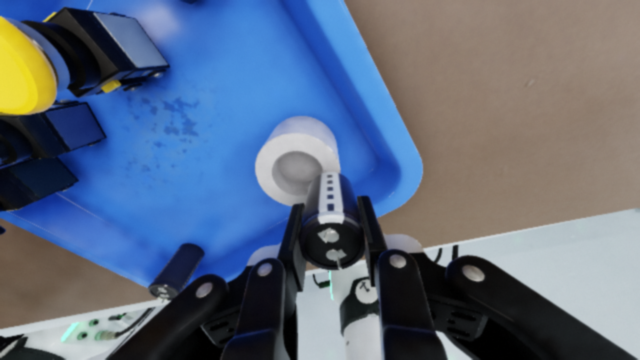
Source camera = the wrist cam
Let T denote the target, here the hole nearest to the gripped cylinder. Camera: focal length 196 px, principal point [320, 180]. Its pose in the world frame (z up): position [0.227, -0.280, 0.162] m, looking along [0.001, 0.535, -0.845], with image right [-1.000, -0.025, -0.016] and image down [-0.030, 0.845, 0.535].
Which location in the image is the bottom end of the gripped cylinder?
[330, 192]
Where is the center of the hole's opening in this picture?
[297, 174]
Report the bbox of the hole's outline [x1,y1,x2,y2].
[271, 151, 323, 195]
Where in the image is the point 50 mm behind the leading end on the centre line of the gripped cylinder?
[332, 242]
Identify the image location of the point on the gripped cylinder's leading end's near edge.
[333, 171]
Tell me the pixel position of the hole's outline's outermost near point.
[298, 151]
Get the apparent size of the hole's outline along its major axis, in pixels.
52 px
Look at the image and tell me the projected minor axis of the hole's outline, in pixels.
44 px
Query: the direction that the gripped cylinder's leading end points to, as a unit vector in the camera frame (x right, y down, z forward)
[0.04, -0.39, 0.92]
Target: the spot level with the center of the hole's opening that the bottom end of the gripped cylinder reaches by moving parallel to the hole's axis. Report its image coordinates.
[330, 185]
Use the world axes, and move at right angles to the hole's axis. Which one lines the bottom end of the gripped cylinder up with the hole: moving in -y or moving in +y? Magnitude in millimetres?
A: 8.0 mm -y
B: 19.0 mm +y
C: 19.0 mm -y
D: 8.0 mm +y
A
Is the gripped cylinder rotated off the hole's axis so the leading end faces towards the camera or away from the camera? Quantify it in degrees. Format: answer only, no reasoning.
away, 9°
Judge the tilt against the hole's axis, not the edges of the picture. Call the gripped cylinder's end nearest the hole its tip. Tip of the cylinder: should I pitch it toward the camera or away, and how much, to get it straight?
Toward, 9°
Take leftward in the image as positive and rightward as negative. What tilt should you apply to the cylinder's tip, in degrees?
2°
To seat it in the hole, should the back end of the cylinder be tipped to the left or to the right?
right
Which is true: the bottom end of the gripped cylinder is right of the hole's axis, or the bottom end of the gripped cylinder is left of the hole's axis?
right
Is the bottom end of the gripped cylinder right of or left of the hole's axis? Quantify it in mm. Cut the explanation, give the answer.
right, 23.3 mm
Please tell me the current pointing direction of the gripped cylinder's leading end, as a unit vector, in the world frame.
[-0.02, 0.16, -0.99]
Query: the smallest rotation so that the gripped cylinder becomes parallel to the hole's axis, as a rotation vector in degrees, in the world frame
[-9, -1, 0]
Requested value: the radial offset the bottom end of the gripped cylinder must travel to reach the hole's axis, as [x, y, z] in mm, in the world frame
[22.9, -8.0, 0.0]
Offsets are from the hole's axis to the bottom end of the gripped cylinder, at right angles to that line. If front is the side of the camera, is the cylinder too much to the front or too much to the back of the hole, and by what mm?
Too much to the back, 6.8 mm.
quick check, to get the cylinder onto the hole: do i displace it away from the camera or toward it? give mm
toward the camera, 6.8 mm
